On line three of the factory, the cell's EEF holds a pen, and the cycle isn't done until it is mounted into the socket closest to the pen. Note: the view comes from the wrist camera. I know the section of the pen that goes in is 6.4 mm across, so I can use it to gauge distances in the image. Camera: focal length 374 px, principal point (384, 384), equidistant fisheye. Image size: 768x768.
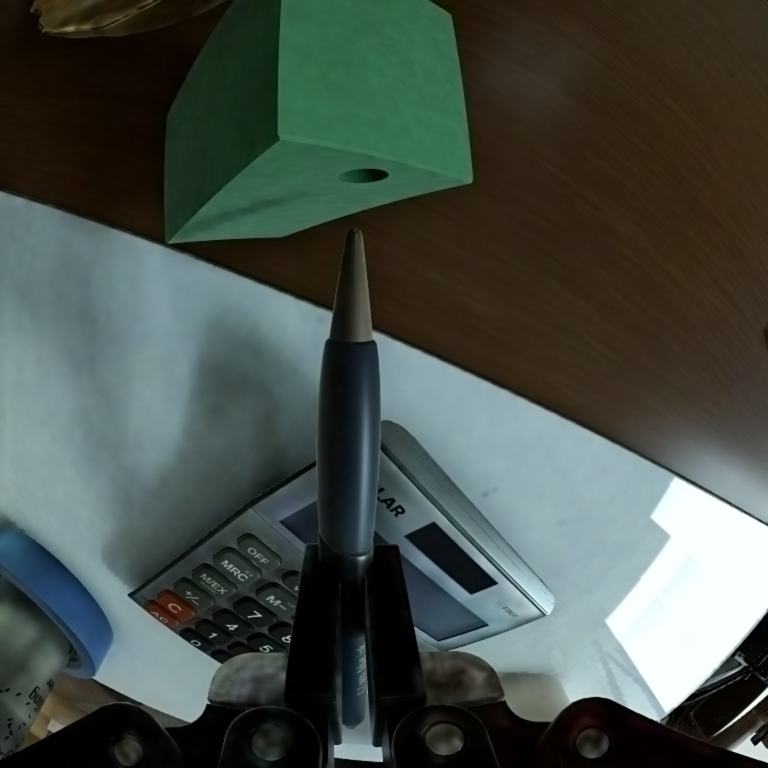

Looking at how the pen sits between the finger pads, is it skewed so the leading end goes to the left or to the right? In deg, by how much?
right, 1°
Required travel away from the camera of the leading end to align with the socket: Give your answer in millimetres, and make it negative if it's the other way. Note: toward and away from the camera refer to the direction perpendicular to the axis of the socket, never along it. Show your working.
Leading end at (354, 228), socket at (363, 176)
Gap along the axis ≈ 7.3 mm
Pushed straight in, it lands at (352, 181)
Its miss has a component of 4.7 px further from the camera
Scale that way ≈ 1.87 px/mm
Offset = 4.7 / 1.87 = 2.5 mm
=> -2.5
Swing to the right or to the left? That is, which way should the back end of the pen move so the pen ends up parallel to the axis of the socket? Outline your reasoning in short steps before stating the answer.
Leading end at (354, 228)
50 mm back along its center line: (344, 523)
If it were straight, that would be at (376, 524)
The difference has a component of 31.8 px to the left
At about 5.51 px/mm, that's 31.8 / 5.51 = 5.8 mm
Its back end leans asin(5.8 / 50) = 7° that way, so its leading end points to the right
=> right
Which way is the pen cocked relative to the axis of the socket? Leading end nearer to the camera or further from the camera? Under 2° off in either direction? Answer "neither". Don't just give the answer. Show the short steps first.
If it were straight, the pen would be seen about 81° from end-on
It's seen about 82° from end-on
Its back end leans 82 - 81 = 1° further from the camera, so its leading end points nearer to the camera
=> neither
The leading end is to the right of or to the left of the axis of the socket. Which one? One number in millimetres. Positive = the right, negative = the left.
-1.6
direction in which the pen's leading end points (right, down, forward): [0.06, -0.96, -0.26]
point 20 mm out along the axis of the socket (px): (371, 313)
